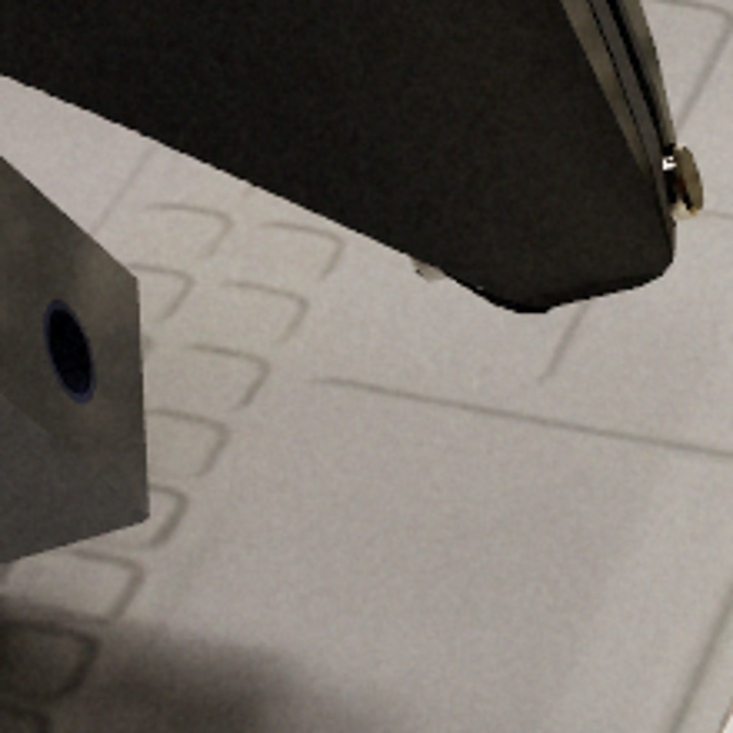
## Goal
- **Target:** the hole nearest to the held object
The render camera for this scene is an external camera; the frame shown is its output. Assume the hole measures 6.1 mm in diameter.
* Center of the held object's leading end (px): x=416, y=246
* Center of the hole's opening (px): x=69, y=351
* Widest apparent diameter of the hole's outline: 89 px
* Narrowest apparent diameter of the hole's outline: 36 px
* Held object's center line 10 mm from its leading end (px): x=556, y=212
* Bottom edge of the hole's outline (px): x=83, y=394
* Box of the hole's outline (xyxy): [48, 309, 91, 394]
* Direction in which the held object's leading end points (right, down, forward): [-0.94, 0.24, 0.26]
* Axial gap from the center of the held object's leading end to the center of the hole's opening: 26.2 mm
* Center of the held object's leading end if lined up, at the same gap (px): x=417, y=244
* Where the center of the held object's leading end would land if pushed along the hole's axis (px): x=69, y=354

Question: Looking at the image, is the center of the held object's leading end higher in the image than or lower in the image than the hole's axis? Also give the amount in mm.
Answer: 0.1 mm lower

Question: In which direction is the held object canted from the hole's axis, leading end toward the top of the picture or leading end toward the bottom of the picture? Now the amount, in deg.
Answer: 3° up

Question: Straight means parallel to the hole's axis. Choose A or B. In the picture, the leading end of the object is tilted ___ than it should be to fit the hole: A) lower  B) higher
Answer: B

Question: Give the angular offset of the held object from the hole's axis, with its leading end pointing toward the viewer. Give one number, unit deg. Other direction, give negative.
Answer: 2
